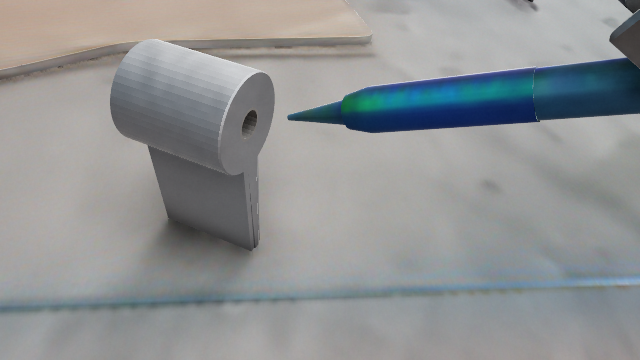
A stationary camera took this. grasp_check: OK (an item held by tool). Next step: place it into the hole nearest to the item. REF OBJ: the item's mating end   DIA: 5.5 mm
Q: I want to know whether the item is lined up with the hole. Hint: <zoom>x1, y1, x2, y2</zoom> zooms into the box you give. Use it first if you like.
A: <zoom>200, 20, 400, 220</zoom>
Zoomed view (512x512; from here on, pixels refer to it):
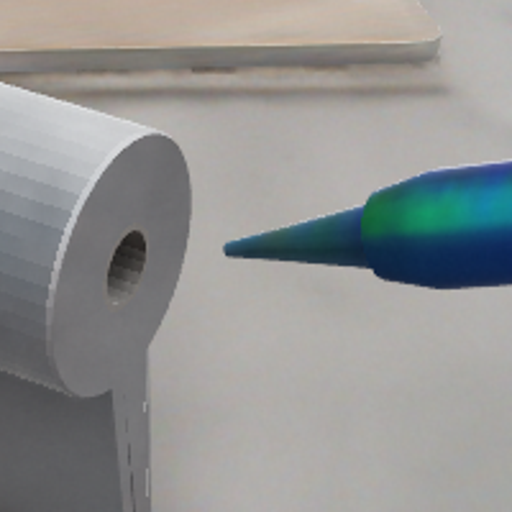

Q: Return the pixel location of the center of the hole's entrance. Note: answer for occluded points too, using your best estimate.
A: (126, 267)

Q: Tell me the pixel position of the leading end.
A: (227, 249)

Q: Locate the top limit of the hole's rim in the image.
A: (138, 230)

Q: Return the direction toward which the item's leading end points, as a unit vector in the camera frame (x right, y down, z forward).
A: [-0.85, 0.02, 0.53]

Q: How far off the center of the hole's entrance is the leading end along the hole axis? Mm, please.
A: 12.2 mm

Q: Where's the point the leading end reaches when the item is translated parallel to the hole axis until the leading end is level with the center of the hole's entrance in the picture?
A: (126, 216)

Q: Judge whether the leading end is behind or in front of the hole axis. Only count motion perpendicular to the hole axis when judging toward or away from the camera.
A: in front

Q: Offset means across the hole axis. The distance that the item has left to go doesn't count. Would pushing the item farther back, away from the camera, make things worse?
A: No

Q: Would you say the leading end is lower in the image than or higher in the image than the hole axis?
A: higher

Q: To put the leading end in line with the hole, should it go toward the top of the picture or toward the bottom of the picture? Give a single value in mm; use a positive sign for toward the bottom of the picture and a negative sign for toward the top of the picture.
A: 5.2

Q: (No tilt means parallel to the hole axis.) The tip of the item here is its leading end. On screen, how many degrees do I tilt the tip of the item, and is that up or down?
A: 18.6°, up

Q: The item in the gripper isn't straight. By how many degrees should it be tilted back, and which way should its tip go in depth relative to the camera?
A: 16.1°, tip toward the camera

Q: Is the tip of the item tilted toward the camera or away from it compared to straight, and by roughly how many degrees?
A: Away from the camera, 16.1°

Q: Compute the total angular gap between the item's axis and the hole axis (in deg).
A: 24.4
